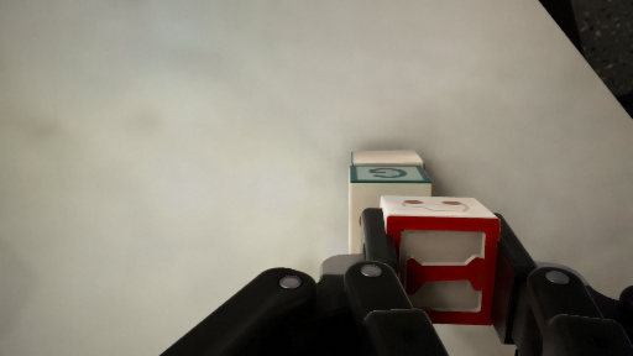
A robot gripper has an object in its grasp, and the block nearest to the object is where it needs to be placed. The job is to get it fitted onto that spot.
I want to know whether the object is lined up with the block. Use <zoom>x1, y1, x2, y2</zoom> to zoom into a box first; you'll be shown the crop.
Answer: <zoom>310, 120, 520, 330</zoom>
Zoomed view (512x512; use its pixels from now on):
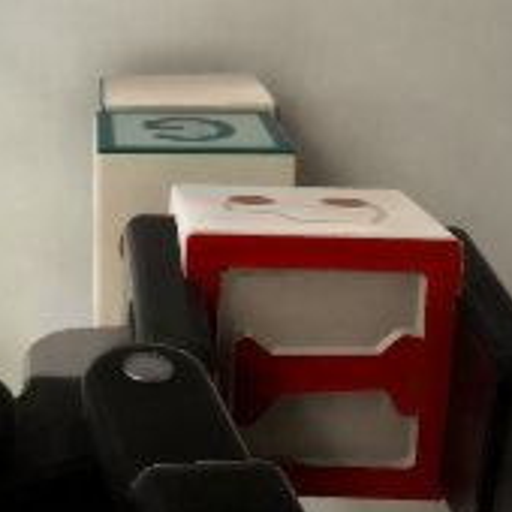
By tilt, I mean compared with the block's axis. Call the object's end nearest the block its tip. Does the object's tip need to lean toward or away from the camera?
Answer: It needs to lean toward the camera.
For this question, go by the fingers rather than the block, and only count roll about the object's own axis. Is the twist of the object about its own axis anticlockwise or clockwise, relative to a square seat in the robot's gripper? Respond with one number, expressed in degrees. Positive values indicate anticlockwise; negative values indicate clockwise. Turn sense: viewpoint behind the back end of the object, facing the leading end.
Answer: 1.2
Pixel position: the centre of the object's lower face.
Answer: [280, 297]
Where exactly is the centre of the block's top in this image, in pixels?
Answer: [195, 247]
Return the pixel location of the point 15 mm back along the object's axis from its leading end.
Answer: [297, 329]
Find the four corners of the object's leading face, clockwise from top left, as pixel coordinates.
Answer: [170, 182], [401, 188], [389, 409], [163, 402]
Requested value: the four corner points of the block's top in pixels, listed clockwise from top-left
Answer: [95, 149], [300, 150], [292, 343], [94, 341]
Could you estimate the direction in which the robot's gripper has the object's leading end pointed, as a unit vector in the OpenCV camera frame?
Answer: [0.05, -0.15, 0.99]
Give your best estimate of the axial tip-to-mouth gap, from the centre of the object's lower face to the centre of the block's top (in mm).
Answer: 25.0 mm
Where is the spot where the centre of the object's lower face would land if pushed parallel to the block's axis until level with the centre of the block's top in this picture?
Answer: [257, 240]
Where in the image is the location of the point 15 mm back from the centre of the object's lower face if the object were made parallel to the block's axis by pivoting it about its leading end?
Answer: [297, 338]
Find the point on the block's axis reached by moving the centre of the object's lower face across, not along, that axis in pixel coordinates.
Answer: [210, 304]
